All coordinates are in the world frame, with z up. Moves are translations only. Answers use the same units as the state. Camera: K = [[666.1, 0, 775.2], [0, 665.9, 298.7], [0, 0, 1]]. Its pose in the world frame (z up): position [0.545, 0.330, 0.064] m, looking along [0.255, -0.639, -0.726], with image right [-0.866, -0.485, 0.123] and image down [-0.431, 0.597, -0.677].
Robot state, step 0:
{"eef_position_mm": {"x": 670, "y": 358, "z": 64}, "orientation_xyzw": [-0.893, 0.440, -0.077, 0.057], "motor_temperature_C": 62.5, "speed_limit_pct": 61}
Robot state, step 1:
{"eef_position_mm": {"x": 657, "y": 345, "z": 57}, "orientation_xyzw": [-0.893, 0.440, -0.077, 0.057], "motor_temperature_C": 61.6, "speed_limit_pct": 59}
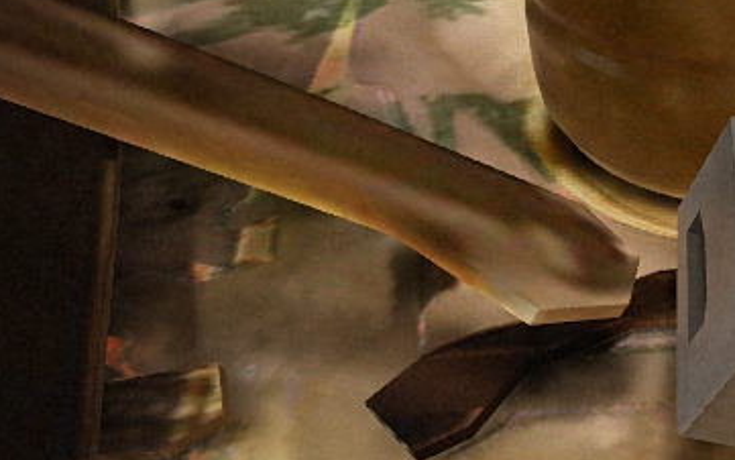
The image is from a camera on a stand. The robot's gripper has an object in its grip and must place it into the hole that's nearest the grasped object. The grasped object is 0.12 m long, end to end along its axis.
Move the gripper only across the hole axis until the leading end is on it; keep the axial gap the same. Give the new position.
{"x": 660, "y": 341, "z": 57}

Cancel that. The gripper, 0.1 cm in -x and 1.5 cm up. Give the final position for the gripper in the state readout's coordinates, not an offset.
{"x": 656, "y": 345, "z": 72}

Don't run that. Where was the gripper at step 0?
{"x": 670, "y": 358, "z": 64}

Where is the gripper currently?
{"x": 657, "y": 345, "z": 57}

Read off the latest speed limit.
59%
